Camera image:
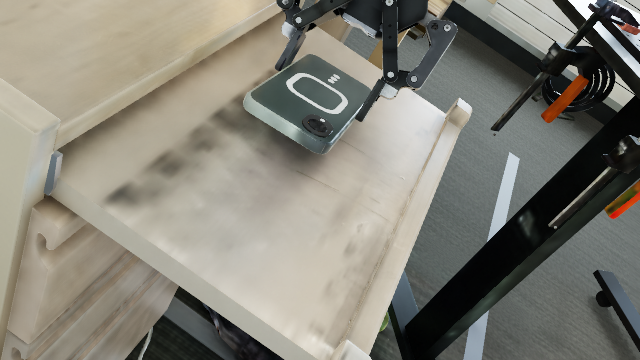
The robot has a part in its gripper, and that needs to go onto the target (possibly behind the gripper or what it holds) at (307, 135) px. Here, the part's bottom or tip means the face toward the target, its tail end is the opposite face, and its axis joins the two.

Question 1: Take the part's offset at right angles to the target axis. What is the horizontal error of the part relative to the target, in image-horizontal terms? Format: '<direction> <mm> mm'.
left 9.4 mm
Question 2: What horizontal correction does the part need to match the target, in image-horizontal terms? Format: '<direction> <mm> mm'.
right 9.4 mm
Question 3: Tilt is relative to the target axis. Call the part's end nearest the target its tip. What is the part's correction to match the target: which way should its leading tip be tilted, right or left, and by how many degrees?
Left, 3 degrees
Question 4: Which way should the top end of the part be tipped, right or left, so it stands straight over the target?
It should be tipped right.
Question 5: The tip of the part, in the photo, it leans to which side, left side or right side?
right
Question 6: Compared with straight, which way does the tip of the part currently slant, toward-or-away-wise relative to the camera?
Toward the camera
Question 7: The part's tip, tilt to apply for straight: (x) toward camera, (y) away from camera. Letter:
y
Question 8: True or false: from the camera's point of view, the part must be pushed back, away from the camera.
False
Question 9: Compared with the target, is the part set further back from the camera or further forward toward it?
Further back
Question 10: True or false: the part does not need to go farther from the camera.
True
